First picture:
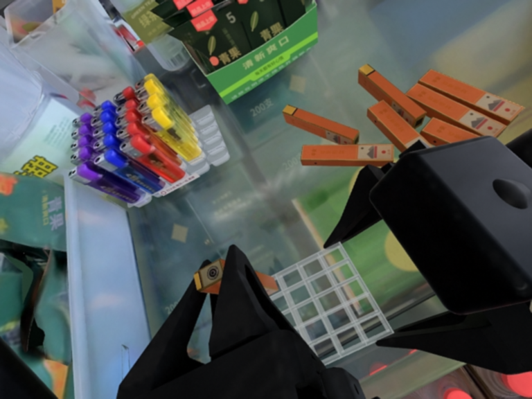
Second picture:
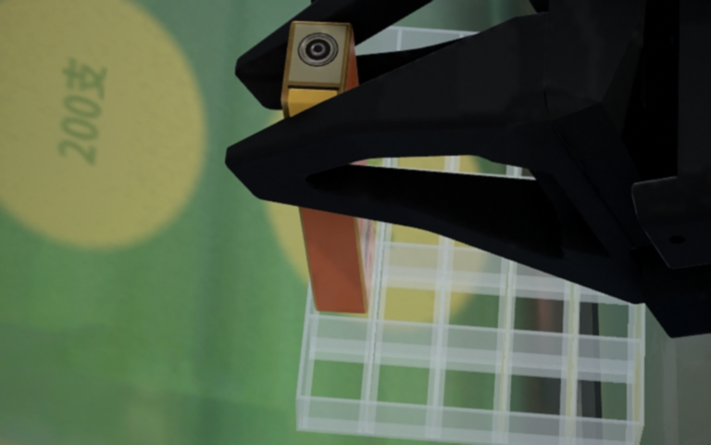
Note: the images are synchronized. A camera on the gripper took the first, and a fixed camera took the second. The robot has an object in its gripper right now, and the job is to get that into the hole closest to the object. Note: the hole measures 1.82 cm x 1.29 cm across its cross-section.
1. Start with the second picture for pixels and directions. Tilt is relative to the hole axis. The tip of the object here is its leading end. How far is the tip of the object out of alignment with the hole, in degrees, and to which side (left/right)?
4 degrees, right
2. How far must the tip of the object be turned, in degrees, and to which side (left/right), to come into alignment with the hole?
4 degrees, left
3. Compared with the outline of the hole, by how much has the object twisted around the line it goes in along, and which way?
Clockwise, 2°.
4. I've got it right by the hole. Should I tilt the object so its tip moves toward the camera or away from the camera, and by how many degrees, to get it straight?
Tip toward the camera, 4°
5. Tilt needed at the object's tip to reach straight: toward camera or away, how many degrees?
Toward, 4°
